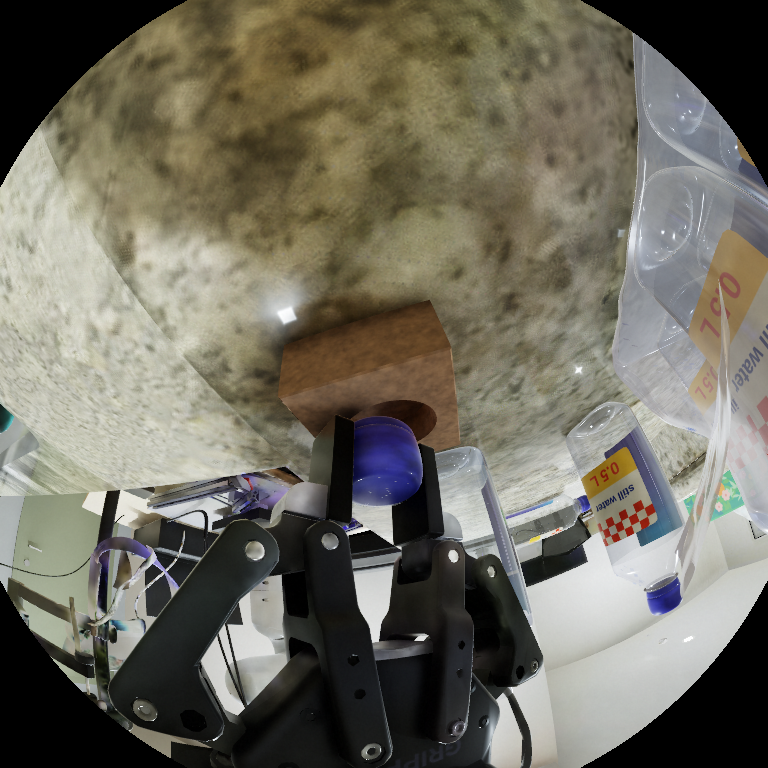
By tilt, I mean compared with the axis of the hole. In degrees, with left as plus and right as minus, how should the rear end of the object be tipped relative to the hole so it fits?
-3°
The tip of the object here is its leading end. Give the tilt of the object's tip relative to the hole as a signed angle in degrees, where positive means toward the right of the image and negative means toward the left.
+3°
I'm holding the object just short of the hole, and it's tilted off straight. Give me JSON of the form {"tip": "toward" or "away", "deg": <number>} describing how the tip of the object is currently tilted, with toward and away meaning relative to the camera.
{"tip": "away", "deg": 9}
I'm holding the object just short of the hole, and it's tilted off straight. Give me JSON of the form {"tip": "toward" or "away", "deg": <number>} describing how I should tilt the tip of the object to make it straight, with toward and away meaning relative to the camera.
{"tip": "toward", "deg": 9}
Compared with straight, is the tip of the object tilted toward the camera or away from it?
The tip is tilted 9° away from the camera.
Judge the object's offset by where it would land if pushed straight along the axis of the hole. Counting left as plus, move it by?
-6.8 mm
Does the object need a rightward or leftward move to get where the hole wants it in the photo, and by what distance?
Rightward, 6.8 mm
